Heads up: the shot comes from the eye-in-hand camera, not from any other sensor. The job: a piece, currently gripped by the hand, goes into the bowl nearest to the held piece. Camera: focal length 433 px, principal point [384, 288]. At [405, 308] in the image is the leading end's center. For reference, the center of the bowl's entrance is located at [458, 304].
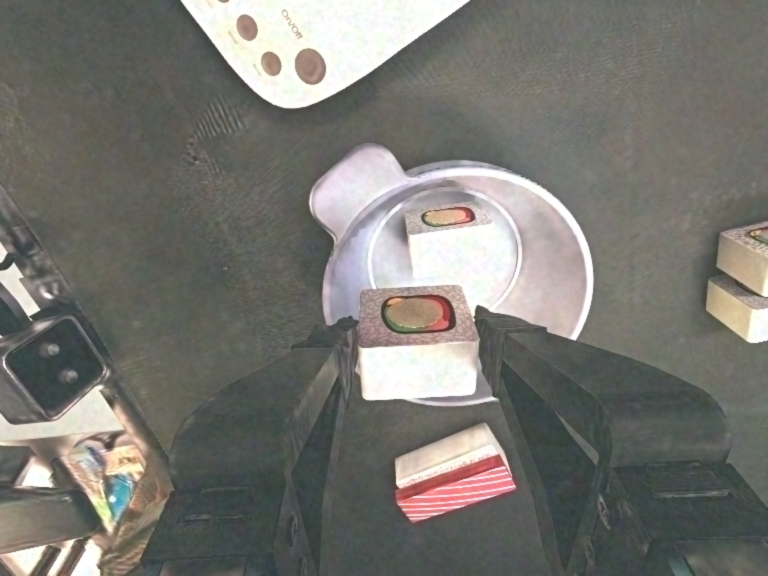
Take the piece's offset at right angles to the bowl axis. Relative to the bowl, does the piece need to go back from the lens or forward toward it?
Back from the lens, 7.5 mm.

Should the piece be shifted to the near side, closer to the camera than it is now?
No

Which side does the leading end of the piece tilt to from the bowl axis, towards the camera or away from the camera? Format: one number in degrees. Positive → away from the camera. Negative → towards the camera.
-1
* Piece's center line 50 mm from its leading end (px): [417, 388]
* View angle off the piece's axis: 32 degrees
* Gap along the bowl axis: 6.2 mm
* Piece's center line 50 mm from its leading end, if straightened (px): [414, 386]
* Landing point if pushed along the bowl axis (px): [404, 301]
